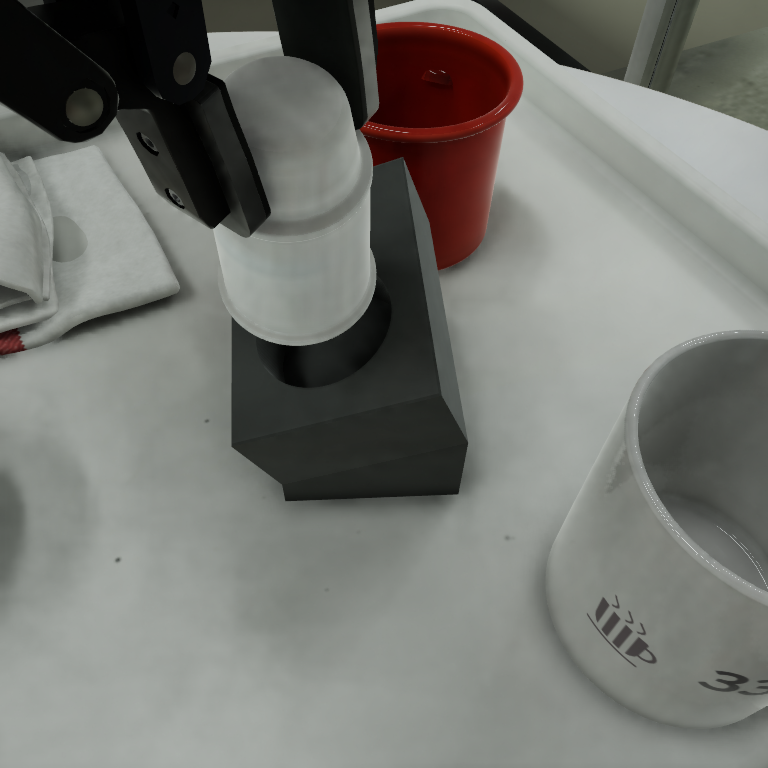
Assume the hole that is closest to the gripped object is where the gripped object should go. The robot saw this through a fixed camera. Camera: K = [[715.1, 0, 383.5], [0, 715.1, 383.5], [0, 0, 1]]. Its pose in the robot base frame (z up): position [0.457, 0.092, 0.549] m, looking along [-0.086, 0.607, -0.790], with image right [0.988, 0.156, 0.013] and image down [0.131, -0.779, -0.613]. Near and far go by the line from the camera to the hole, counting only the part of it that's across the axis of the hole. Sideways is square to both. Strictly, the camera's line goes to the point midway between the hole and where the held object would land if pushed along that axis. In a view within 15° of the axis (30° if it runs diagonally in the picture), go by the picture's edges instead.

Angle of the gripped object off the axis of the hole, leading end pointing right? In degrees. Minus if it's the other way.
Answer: -15

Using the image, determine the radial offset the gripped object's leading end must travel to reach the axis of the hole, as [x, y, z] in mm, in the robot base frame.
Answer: [-3.5, 0.7, -0.9]

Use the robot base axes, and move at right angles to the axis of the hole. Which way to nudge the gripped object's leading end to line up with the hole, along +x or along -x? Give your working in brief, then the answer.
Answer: Move right ≈ -2.4 mm, along [0.72, 0.59, 0.36]
Move to the far side ≈ 2.7 mm, along [-0.63, 0.77, -0.01]
x: -2.4 × 0.72 + 2.7 × -0.63 = -3.4 mm
So: -x

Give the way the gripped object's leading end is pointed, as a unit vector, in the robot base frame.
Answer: [-0.09, 0.25, -0.96]

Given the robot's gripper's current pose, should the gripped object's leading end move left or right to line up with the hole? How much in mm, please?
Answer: 2.4 mm left

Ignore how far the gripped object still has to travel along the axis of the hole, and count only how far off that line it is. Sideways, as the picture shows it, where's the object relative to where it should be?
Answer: Too far right

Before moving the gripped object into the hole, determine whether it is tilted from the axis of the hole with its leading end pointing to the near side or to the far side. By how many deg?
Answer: 16° to the far side

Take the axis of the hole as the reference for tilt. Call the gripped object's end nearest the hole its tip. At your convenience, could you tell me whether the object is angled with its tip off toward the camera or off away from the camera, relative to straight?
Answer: Away

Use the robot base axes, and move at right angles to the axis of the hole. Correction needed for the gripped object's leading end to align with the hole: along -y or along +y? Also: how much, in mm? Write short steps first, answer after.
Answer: Move right ≈ -2.4 mm, along [0.72, 0.59, 0.36]
Move to the far side ≈ 2.7 mm, along [-0.63, 0.77, -0.01]
y: -2.4 × 0.59 + 2.7 × 0.77 = 0.7 mm
So: 0.7 mm +y

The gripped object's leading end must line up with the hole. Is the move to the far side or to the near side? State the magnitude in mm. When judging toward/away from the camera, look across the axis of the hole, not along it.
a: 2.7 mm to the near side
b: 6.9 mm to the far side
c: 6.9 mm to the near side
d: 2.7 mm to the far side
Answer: d

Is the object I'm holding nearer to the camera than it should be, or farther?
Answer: It's nearer than it should be.
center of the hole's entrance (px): x=322, y=322
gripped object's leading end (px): x=298, y=275
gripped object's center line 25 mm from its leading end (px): x=292, y=226
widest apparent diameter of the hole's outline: 145 px
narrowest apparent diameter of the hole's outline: 113 px
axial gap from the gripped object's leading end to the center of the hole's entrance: 27.0 mm
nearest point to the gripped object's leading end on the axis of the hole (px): x=287, y=275
